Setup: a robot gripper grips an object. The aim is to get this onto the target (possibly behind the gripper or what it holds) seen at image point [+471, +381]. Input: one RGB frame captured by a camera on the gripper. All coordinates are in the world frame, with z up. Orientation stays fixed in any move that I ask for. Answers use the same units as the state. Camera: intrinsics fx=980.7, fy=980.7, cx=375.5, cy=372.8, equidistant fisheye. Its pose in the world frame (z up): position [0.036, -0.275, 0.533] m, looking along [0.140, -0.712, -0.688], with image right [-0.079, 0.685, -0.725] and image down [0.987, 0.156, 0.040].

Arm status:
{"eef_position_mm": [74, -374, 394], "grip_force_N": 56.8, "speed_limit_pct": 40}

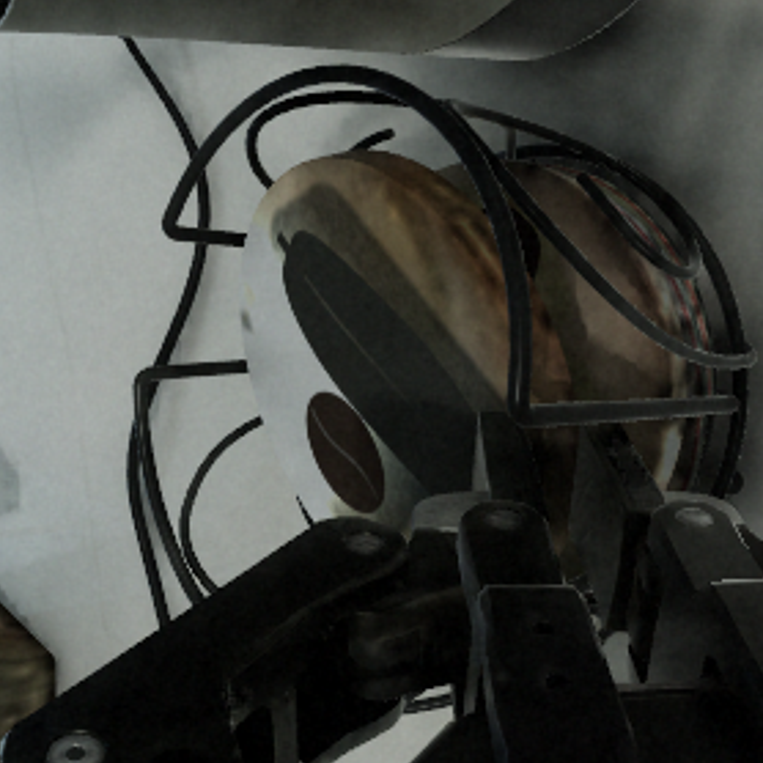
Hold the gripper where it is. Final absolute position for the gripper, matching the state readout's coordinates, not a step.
[74, -374, 394]

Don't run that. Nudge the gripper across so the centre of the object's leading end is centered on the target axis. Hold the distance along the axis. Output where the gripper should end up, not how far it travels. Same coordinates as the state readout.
[74, -373, 394]
